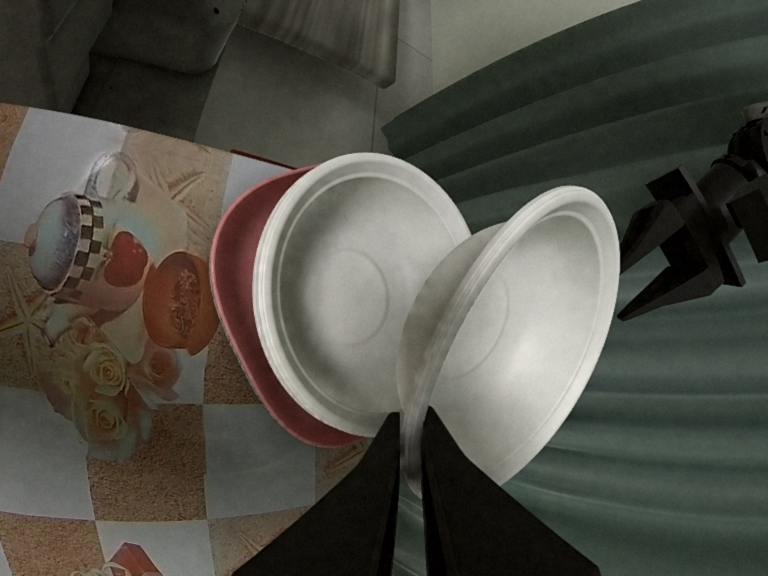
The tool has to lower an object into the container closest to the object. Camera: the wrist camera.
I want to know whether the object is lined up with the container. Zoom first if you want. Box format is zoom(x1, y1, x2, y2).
zoom(220, 50, 690, 520)
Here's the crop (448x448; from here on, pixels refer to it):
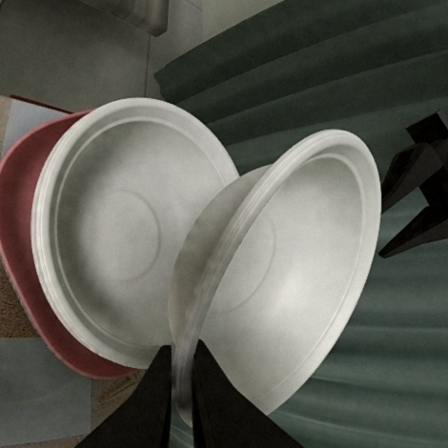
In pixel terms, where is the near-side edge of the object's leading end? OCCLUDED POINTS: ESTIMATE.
(174, 267)
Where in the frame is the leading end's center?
(237, 263)
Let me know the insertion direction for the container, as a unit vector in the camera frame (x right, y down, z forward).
[-0.63, 0.08, 0.77]
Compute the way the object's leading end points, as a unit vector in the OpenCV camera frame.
[-0.56, -0.31, 0.77]
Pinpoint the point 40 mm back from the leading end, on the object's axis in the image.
(304, 299)
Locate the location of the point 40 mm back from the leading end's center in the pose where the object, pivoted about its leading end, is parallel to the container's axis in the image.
(312, 261)
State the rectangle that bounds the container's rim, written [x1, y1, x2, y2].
[51, 106, 248, 358]
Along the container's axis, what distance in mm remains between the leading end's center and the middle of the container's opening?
23 mm
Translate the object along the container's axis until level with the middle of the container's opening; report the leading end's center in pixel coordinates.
(201, 263)
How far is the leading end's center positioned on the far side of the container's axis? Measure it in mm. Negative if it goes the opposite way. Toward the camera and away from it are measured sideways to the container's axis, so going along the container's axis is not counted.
+20
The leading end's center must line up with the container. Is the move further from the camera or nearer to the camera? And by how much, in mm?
nearer, 20 mm
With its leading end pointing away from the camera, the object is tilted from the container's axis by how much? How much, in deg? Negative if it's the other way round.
+3.4
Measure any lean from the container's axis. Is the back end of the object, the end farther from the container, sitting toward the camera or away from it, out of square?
Toward the camera
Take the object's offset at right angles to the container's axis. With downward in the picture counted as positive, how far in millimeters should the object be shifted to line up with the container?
-17 mm
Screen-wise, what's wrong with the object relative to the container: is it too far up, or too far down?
It's too far down on the screen.
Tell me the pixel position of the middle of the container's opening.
(173, 230)
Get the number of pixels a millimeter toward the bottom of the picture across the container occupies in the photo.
2.0
